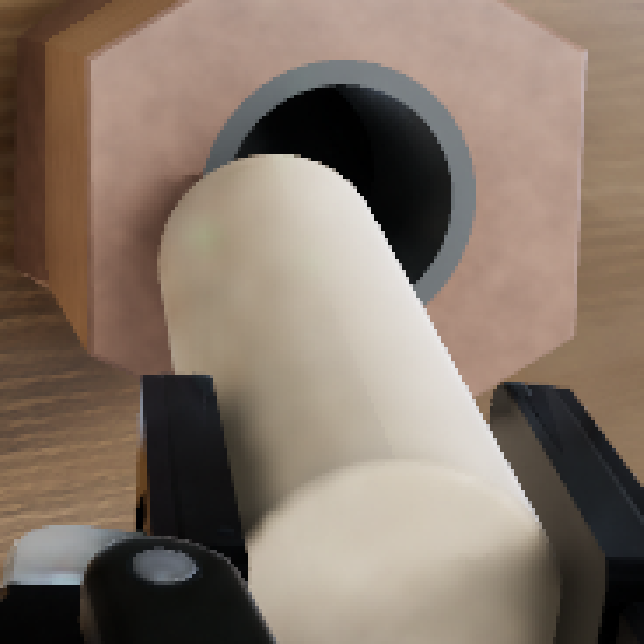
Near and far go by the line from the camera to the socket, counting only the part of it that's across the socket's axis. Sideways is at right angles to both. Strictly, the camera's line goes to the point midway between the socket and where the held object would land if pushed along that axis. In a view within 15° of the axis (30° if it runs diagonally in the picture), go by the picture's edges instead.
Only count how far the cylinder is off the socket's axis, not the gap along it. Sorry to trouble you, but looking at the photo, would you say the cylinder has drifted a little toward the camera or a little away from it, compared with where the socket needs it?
toward

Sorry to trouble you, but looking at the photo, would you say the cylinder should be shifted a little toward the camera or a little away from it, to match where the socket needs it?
away

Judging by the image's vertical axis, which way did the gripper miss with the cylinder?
Down

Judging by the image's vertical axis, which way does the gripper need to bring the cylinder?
Up

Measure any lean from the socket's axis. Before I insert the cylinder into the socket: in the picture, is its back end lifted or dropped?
Dropped

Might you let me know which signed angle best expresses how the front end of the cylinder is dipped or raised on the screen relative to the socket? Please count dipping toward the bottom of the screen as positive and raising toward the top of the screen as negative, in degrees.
-12°

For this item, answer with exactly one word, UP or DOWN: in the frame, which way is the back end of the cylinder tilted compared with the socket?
DOWN
